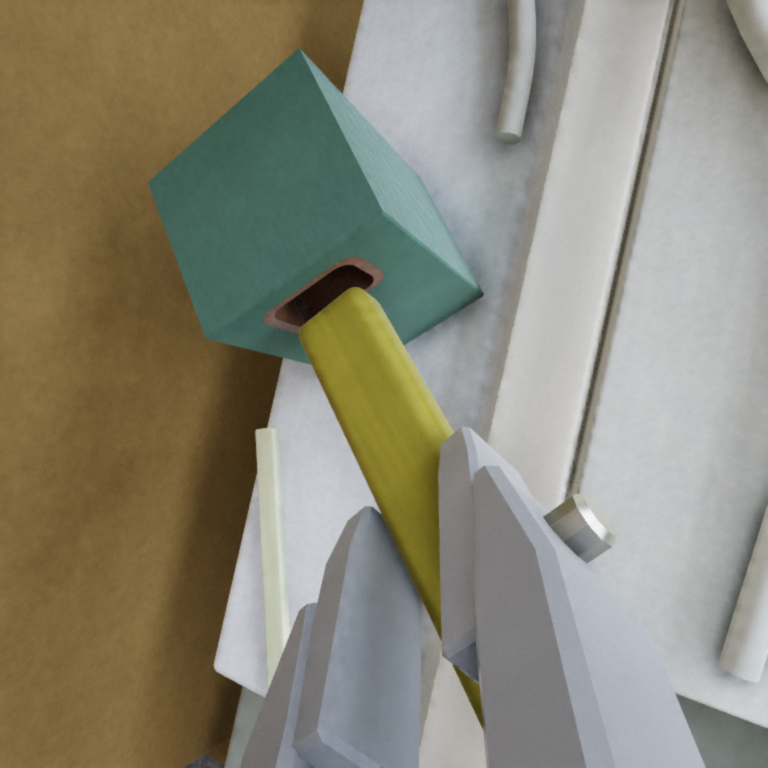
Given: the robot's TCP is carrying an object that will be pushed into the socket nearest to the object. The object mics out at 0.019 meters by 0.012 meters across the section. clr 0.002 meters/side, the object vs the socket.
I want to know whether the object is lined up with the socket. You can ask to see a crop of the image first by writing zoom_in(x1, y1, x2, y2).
zoom_in(140, 250, 530, 640)
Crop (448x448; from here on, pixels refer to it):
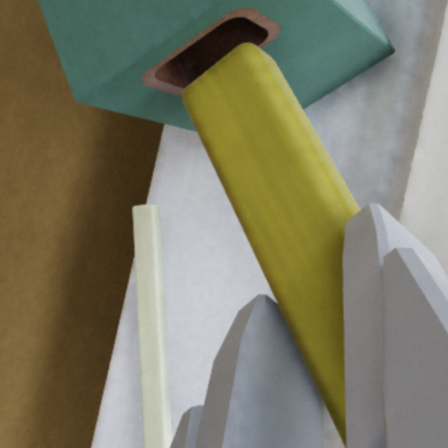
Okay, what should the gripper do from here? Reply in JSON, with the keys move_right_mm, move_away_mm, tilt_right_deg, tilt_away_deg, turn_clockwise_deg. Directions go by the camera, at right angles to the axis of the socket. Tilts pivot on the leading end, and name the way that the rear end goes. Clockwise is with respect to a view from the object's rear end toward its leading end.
{"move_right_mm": -0.8, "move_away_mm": 0.2, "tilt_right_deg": -3, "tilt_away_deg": 11, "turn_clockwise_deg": -2}
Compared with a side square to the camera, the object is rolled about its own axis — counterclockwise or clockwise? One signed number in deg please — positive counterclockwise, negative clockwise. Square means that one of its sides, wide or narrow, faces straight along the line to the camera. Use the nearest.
18
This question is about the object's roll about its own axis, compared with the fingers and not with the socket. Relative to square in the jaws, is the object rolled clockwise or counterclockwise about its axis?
clockwise
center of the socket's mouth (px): [212, 54]
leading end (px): [224, 72]
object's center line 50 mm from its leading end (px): [335, 285]
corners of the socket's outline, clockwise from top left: [147, 76], [237, 12], [274, 34], [191, 91]
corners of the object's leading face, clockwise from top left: [174, 89], [244, 33], [272, 55], [206, 107]
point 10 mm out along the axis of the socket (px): [230, 95]
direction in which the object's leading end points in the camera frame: [-0.41, -0.78, 0.48]
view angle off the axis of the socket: 63 degrees
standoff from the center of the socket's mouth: 4.8 mm
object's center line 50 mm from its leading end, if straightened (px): [328, 301]
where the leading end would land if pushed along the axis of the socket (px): [215, 53]
